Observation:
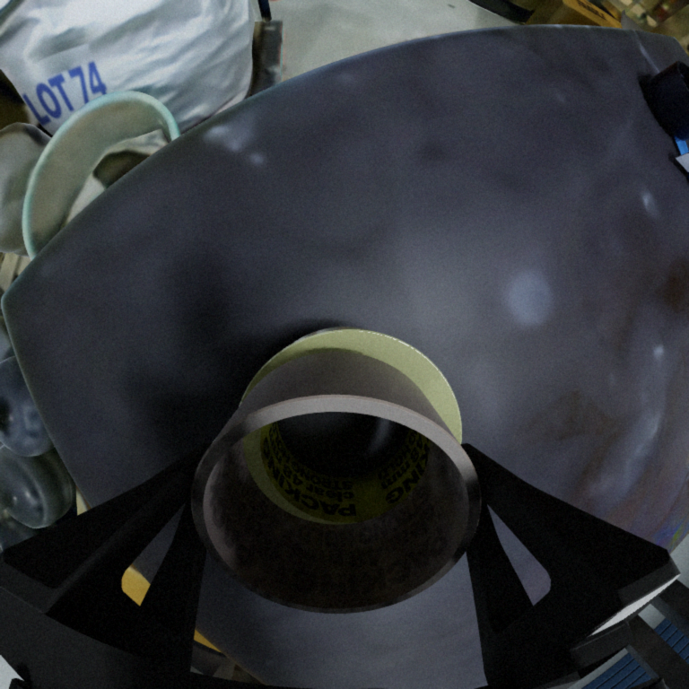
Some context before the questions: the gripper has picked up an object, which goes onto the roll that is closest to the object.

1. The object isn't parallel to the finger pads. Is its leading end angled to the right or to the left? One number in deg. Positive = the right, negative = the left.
0

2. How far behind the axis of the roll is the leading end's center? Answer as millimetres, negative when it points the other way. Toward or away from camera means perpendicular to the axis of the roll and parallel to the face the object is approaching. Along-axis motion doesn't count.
-1

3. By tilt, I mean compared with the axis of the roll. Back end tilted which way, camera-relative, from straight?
Away from the camera.

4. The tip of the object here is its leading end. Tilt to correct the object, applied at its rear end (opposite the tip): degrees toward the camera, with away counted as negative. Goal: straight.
6°

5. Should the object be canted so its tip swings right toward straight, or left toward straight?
Left

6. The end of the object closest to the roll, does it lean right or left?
It leans right.
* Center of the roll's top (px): (350, 448)
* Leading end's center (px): (336, 453)
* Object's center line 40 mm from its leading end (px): (336, 517)
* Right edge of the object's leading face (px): (439, 441)
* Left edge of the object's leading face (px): (236, 459)
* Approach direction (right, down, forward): [-0.05, -0.07, 1.00]
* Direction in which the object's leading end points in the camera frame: [-0.02, -0.19, 0.98]
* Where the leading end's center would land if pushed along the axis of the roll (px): (336, 447)
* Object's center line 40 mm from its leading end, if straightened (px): (339, 504)
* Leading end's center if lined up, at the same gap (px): (351, 454)
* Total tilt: 7 degrees
